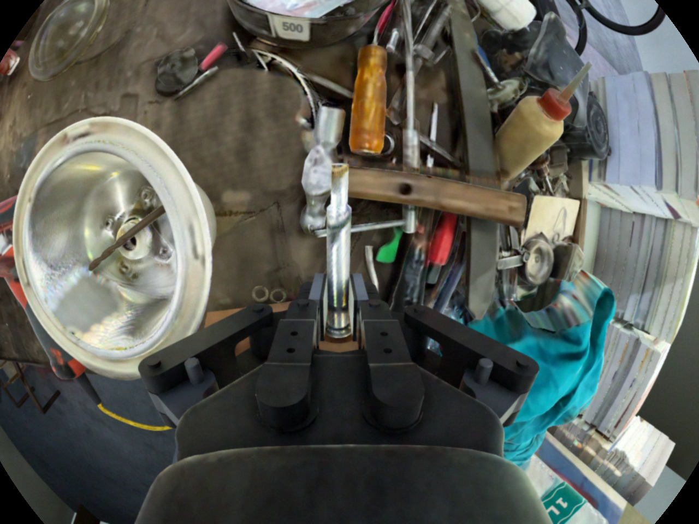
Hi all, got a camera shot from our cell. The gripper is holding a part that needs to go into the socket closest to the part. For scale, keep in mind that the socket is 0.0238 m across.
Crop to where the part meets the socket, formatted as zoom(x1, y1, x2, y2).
zoom(240, 220, 420, 400)
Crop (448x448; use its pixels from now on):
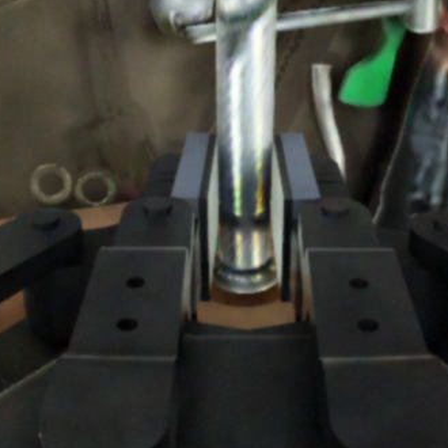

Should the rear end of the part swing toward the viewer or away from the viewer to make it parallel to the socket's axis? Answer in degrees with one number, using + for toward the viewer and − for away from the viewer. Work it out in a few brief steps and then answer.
If it were straight, the part would be seen about 62° from end-on
It's seen about 49° from end-on
Its rear end leans 62 - 49 = 13° toward the viewer, so its leading end points away from the viewer
=> -13

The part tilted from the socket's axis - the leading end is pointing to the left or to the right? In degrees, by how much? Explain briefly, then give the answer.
Leading end at (244, 268)
50 mm back along its center line: (245, 86)
If it were straight, that would be at (240, 69)
The difference has a component of 4.6 px to the right
At about 4.62 px/mm, that's 4.6 / 4.62 = 1.0 mm
Its rear end leans asin(1.0 / 50) = 1° that way, so its leading end points to the left
=> left, 1°
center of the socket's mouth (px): (245, 282)
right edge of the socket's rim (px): (293, 281)
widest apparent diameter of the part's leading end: 78 px
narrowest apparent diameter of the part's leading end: 52 px
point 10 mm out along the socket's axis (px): (244, 246)
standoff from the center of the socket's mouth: 3.7 mm
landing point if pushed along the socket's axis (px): (244, 282)
